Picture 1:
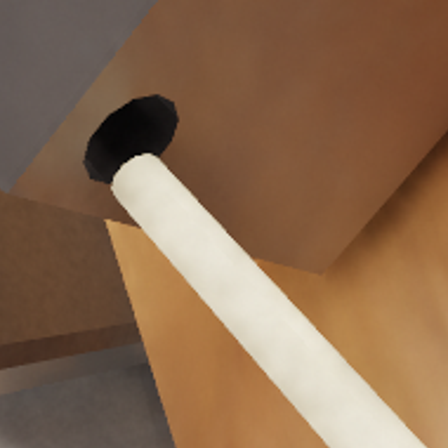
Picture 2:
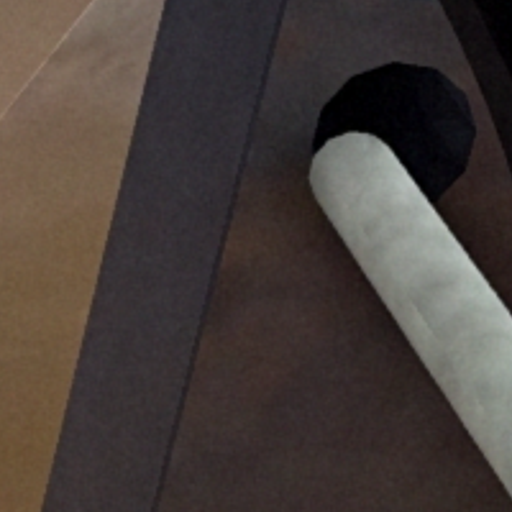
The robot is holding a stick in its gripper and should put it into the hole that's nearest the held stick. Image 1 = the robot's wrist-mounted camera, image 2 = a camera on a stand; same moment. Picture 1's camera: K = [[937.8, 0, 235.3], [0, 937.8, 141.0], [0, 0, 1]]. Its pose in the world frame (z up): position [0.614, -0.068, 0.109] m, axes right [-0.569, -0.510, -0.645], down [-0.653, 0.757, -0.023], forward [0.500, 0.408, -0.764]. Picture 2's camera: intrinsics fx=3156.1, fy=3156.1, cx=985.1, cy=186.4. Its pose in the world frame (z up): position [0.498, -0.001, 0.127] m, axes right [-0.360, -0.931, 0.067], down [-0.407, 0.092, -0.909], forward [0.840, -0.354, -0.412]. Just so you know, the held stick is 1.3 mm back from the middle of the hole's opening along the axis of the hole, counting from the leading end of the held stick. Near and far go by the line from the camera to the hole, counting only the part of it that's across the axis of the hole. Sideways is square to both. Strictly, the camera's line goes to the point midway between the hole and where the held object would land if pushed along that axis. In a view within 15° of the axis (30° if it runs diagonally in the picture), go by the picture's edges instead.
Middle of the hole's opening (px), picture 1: [132, 140]
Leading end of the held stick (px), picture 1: [135, 176]
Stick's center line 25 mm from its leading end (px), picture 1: [331, 395]
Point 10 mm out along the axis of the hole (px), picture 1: [202, 218]
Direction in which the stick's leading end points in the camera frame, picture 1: [-0.60, -0.59, 0.54]
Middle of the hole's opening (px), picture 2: [394, 139]
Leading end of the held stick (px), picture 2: [351, 172]
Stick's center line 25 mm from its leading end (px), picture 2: [491, 372]
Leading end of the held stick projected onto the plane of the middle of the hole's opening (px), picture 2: [345, 162]
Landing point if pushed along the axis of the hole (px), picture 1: [127, 166]
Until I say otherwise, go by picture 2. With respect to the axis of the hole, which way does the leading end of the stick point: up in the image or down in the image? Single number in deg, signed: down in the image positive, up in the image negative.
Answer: 0
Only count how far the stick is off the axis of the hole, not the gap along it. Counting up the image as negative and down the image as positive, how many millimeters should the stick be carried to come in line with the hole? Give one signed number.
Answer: -0.8 mm
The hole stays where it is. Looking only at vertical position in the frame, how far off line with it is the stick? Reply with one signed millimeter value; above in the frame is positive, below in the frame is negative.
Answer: -0.8 mm
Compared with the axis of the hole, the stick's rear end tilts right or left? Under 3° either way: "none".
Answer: none
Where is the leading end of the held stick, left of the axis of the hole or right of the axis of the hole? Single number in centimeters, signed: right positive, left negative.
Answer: -0.28
